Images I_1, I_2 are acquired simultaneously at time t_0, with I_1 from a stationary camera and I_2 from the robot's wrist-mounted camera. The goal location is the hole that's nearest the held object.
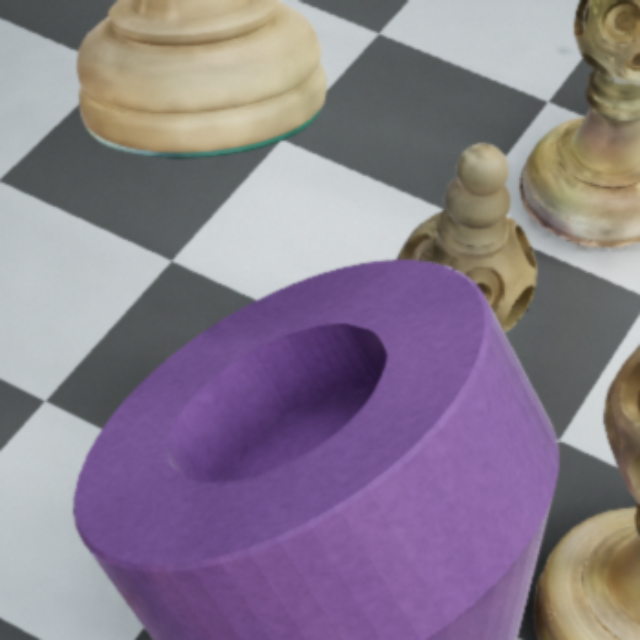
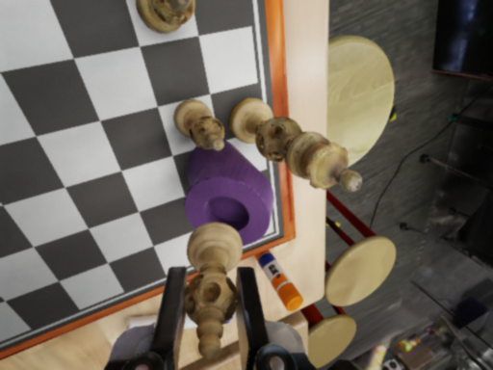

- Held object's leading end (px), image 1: x=205, y=113
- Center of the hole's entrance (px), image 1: x=274, y=401
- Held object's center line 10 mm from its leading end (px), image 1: x=195, y=32
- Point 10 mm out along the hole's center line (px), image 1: x=237, y=340
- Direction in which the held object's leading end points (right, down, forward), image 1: [0.08, 0.87, 0.49]
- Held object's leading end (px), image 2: x=215, y=244
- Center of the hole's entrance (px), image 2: x=226, y=214
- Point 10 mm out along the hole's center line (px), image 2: x=222, y=224
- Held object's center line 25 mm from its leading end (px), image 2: x=213, y=271
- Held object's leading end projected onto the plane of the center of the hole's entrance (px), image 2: x=231, y=203
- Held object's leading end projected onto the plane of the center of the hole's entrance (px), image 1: x=343, y=351

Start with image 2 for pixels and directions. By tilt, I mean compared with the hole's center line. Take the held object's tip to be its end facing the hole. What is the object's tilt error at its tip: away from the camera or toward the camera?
The tip is off by 20° away from the camera.

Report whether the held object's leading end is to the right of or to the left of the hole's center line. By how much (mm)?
1 mm right

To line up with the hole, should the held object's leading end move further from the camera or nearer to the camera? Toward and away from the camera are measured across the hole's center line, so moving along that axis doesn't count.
Further

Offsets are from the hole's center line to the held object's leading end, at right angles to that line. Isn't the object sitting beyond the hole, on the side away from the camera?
No

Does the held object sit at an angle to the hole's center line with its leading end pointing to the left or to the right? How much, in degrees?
9° left

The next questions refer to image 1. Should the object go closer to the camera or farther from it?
Closer
